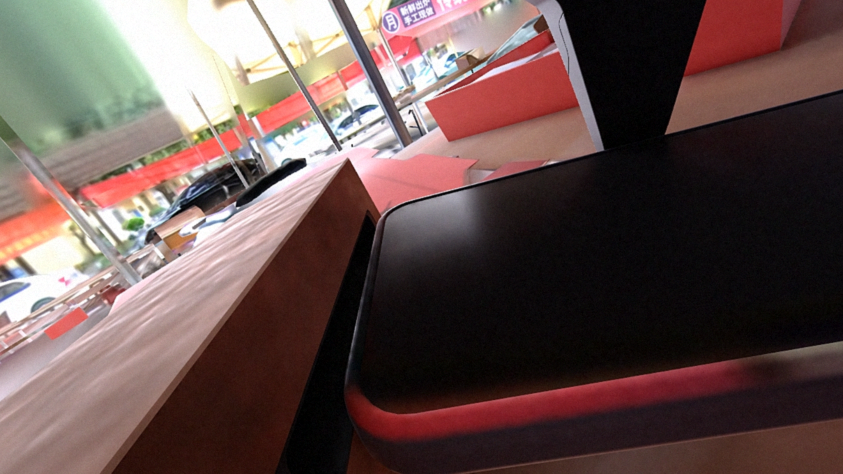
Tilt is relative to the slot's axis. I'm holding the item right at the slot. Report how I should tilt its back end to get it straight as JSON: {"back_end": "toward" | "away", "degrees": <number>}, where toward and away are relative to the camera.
{"back_end": "toward", "degrees": 5}
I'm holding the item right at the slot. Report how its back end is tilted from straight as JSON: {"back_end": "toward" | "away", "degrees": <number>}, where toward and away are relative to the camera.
{"back_end": "away", "degrees": 5}
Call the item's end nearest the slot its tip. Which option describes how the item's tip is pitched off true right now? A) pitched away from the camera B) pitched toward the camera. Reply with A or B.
B
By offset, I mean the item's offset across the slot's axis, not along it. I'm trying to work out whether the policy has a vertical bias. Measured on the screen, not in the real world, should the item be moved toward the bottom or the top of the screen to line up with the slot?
Bottom
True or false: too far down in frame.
False
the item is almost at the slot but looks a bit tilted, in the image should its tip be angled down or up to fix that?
its tip should be angled down.
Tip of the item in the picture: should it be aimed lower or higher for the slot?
lower
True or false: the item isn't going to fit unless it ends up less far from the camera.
True
